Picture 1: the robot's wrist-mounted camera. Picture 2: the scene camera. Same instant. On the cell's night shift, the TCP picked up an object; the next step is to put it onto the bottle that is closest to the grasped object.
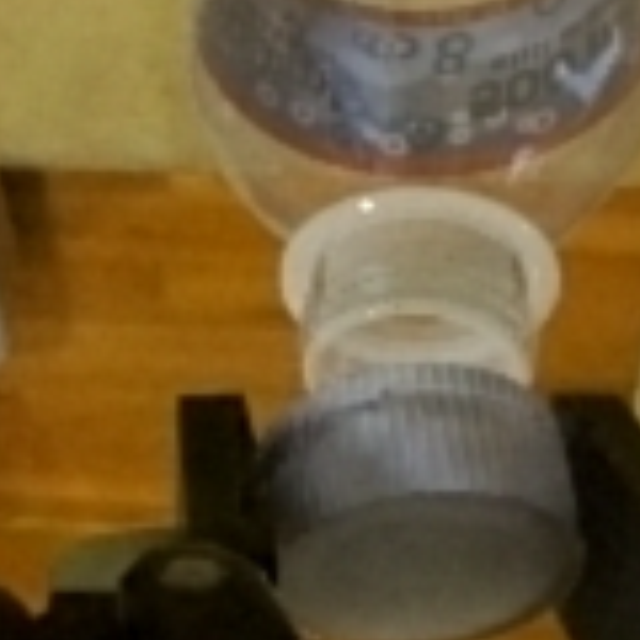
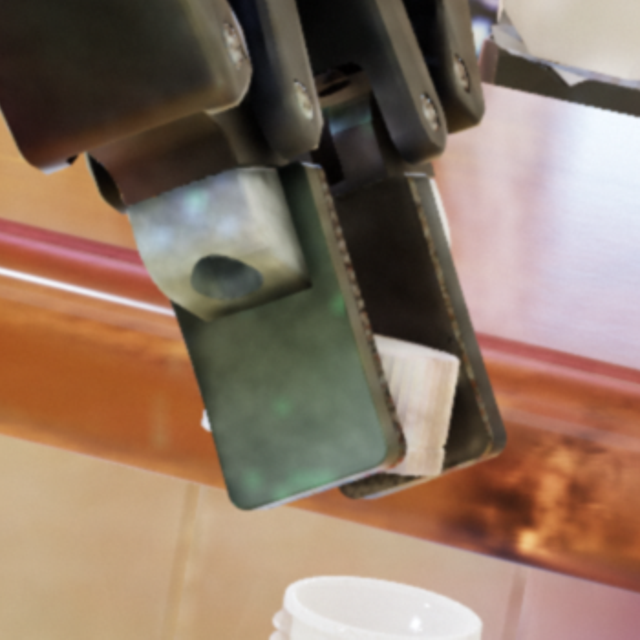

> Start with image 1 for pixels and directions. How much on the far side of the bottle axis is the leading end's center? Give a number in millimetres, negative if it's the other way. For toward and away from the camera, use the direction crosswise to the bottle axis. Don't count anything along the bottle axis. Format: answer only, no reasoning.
-11.3

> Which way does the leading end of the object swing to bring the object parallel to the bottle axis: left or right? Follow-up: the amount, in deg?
right, 9.2°
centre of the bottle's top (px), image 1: (415, 378)
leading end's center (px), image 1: (403, 453)
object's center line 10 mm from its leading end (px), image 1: (418, 538)
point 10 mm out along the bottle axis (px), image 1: (413, 451)
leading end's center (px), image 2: (320, 450)
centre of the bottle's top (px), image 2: (384, 607)
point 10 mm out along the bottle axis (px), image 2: (398, 531)
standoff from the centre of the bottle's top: 18.1 mm
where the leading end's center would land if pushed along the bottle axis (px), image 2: (296, 588)
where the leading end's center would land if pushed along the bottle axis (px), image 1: (408, 314)

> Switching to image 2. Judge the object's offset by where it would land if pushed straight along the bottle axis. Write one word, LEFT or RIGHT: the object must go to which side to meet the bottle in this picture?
RIGHT

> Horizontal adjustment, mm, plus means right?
11.2 mm
